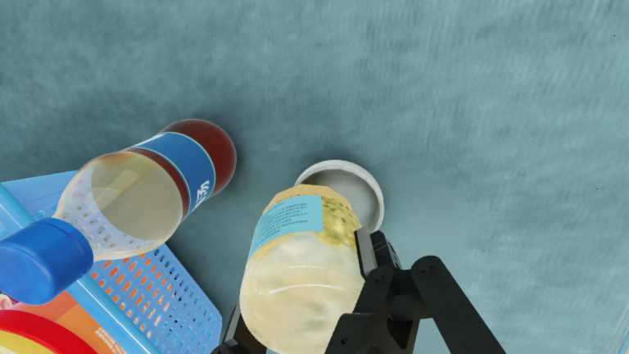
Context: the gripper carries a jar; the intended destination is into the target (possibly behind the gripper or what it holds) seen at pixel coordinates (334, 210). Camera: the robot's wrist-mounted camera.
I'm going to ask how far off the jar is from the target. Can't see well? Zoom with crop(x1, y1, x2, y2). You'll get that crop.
crop(200, 60, 480, 340)
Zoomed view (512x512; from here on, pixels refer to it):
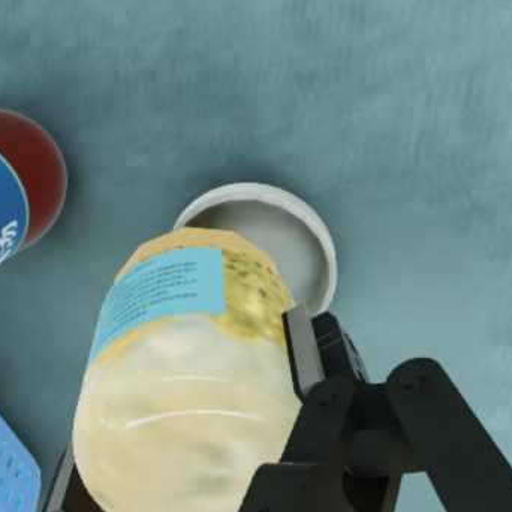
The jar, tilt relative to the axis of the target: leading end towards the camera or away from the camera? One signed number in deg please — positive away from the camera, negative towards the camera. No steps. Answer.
-1.3
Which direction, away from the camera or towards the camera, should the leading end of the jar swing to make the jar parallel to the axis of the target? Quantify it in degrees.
Away, 1.3 deg
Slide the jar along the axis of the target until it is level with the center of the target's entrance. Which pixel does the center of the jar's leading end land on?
(210, 269)
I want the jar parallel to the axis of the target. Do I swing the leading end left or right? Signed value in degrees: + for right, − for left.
10.4
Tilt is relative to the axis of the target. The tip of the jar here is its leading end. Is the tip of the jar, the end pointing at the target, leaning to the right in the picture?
No
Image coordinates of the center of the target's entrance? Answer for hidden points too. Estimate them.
(247, 274)
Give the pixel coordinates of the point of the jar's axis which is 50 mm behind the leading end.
(199, 403)
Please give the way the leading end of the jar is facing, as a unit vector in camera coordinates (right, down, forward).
[-0.02, -0.44, 0.90]
